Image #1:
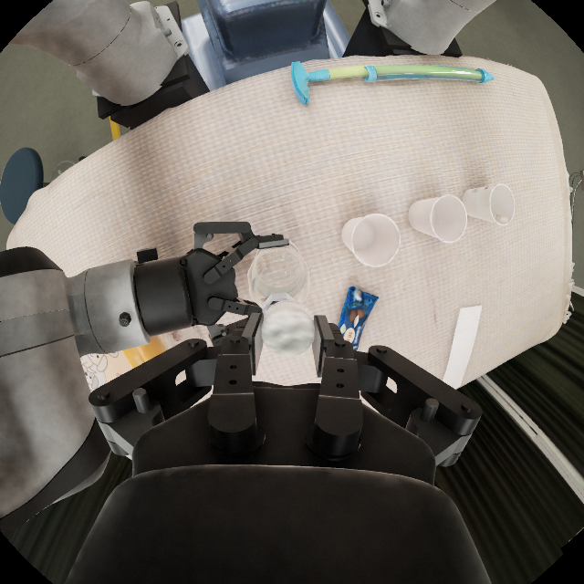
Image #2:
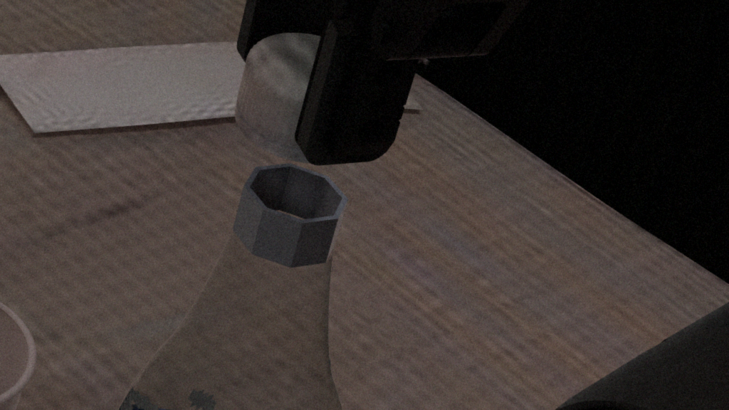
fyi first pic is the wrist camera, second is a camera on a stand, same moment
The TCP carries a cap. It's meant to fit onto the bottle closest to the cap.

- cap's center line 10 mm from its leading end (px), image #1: (288,329)

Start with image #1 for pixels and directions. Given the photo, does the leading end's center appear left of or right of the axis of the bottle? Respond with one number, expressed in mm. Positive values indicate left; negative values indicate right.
-5

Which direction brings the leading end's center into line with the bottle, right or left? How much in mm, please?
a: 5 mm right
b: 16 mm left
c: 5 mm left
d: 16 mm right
c
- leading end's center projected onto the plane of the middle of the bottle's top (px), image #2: (282,181)
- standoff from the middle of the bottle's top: 17 mm
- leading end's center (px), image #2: (298,124)
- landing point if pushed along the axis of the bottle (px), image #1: (287,313)

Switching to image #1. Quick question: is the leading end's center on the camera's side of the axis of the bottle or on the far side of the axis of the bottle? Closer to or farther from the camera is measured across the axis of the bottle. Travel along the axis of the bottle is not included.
camera's side

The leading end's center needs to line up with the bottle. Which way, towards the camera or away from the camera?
away
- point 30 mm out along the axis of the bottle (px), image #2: (324,88)
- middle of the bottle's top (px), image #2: (296,192)
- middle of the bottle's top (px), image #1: (280,315)
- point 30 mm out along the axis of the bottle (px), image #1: (281,334)
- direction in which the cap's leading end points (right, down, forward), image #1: [0.00, -0.27, 0.96]

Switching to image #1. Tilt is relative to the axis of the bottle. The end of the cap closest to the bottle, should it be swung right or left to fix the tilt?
It should be swung left.
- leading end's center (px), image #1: (288,323)

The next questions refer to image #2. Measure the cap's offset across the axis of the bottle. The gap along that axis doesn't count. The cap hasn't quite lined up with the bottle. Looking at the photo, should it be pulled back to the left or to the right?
It should be pulled back to the right.

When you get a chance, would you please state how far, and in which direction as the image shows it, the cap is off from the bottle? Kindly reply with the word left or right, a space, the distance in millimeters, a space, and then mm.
left 4 mm
